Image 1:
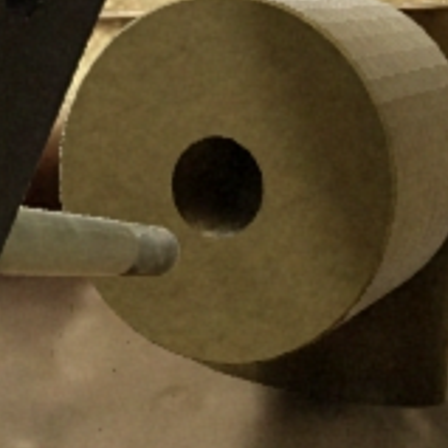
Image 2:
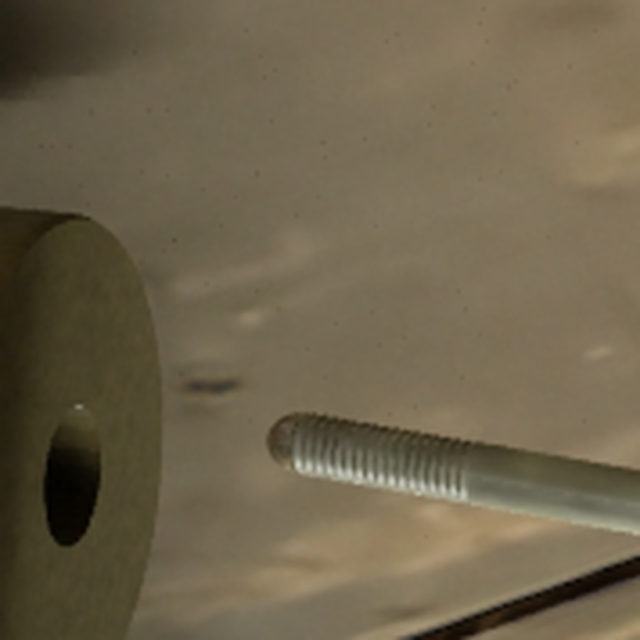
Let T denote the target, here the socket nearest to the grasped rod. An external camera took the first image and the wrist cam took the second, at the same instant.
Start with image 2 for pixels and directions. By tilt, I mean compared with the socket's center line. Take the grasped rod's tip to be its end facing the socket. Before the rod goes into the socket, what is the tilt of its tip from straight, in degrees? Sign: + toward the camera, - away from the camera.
-13°

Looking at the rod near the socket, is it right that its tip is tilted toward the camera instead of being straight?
No

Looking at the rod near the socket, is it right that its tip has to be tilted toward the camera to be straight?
Yes

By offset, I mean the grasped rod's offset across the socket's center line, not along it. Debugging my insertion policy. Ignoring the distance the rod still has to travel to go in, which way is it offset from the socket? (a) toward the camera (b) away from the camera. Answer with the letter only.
b

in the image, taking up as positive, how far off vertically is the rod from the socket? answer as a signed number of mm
+3.9 mm

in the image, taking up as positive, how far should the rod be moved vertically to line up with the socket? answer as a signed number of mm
-3.9 mm

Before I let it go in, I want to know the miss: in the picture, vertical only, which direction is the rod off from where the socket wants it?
Up

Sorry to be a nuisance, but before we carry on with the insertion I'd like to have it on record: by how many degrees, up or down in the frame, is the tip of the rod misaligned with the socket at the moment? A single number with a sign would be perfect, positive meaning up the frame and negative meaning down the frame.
+6°

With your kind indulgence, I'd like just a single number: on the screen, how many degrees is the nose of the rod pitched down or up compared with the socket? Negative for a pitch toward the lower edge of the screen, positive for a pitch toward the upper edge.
+6°

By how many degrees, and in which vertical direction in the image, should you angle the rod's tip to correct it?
6° down
